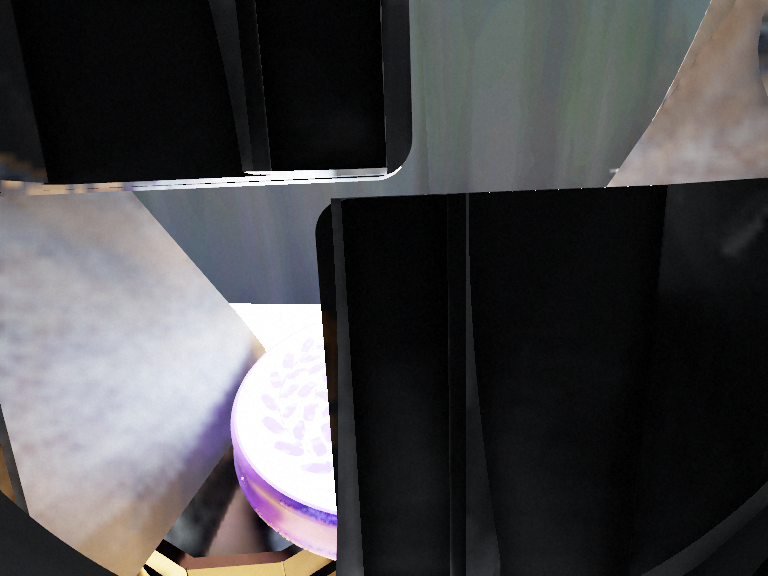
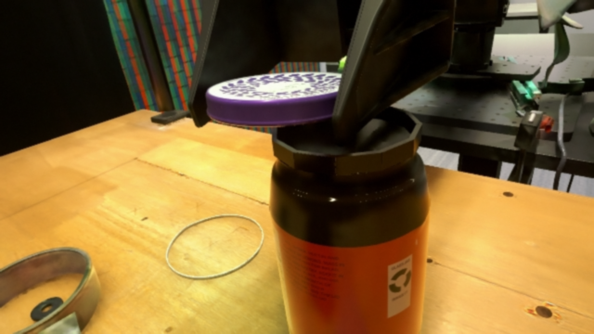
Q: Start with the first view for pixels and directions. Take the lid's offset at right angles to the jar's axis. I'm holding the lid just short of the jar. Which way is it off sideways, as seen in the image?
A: Right.
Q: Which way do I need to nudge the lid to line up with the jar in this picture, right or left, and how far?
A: Left, 27.1 mm
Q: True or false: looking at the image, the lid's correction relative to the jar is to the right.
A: False
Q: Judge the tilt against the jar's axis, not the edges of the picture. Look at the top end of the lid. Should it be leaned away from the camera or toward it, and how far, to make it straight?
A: Away from the camera, 4.3 degrees
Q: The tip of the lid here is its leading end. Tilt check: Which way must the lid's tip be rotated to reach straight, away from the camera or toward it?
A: The tip must be rotated 4.3° toward the camera.
